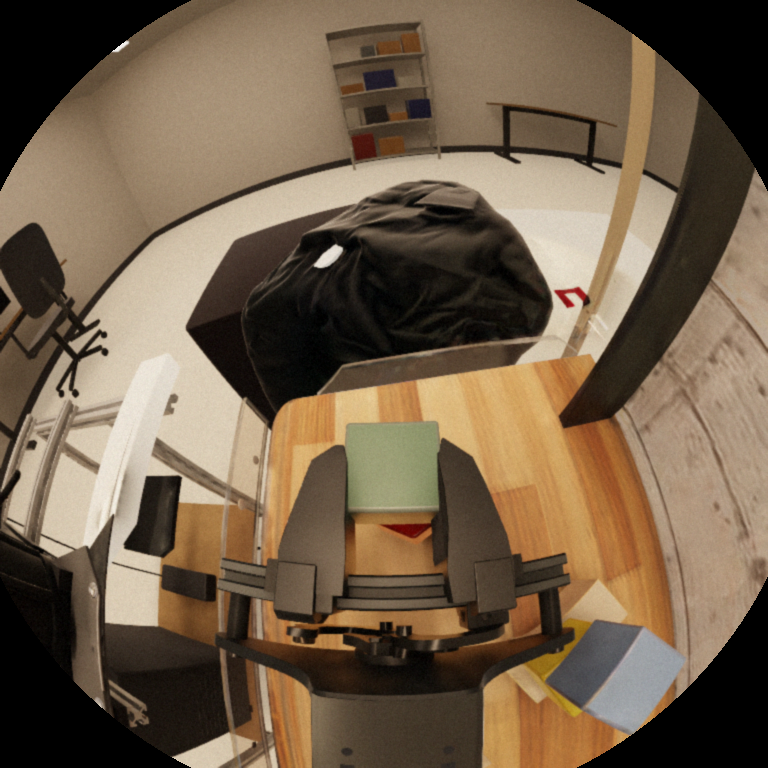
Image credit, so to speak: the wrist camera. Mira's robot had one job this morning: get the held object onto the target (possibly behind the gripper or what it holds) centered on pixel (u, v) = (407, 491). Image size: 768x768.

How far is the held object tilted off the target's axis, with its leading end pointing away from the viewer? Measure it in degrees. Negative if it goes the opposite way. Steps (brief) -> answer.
If it were straight, the held object would be seen about 18° from end-on
It's seen about 14° from end-on
Its top leans 18 - 14 = 4° toward the viewer, so its leading end points away from the viewer
Answer: 4

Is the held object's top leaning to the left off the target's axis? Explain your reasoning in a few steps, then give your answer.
Leading end at (393, 487)
20 mm back along its center line: (391, 472)
If it were straight, that would be at (385, 470)
The difference has a component of 4.9 px to the right
At about 3.13 px/mm, that's 4.9 / 3.13 = 1.6 mm
Its top leans asin(1.6 / 20) = 5° that way, so its leading end points to the left
Answer: No

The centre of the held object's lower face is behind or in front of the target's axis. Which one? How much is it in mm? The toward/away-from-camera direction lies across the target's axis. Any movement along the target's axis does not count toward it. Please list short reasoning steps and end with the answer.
Leading end at (393, 487), target at (407, 491)
Gap along the axis ≈ 19.8 mm
Pushed straight on, it lands at (399, 499)
Its miss has a component of 5.0 px toward the viewer
Scale that way ≈ 2.13 px/mm
Offset = 5.0 / 2.13 = 2.3 mm
Answer: 2.3 mm in front

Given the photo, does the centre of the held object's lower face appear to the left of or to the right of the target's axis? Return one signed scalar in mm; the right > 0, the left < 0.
-5.0

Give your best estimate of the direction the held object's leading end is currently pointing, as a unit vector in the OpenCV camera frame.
[0.06, 0.56, 0.82]

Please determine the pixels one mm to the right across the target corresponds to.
2.3
